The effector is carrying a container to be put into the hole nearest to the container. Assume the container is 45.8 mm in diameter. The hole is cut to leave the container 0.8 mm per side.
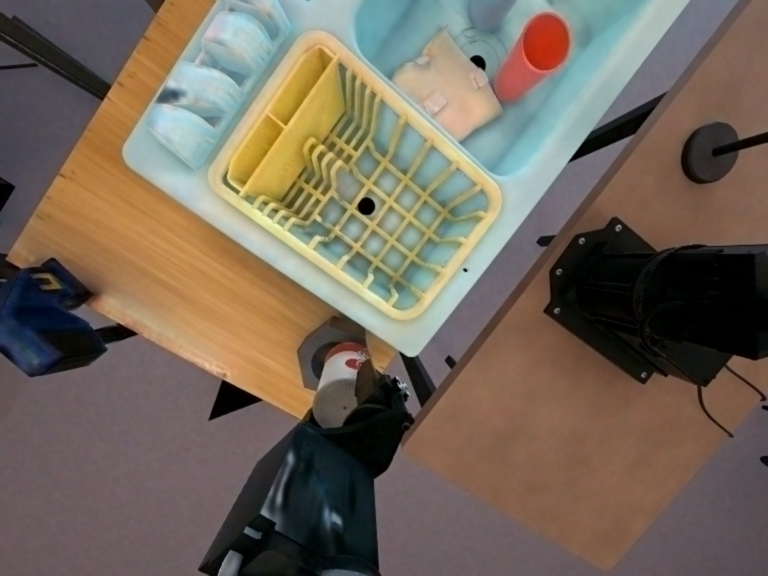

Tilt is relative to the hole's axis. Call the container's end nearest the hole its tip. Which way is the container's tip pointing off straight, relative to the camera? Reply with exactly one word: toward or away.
toward

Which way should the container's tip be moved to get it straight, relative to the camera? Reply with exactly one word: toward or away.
away

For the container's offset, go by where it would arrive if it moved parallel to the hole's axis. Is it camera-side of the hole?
Yes.

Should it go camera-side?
No.

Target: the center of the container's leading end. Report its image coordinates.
[349, 364]

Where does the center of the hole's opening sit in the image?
[334, 363]

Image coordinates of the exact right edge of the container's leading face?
[372, 366]

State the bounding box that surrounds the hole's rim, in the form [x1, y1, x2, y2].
[311, 341, 357, 385]

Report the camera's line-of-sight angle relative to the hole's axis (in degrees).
26.7 degrees

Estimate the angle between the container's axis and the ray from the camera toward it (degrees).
30.6 degrees

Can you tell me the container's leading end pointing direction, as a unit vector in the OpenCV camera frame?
[-0.10, -0.22, 0.97]

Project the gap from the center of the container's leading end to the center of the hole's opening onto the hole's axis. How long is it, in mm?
16.0 mm

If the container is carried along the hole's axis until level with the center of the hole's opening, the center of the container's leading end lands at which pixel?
[349, 356]

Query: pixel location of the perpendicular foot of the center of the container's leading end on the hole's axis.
[333, 371]

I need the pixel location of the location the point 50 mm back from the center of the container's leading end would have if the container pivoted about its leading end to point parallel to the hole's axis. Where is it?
[345, 395]
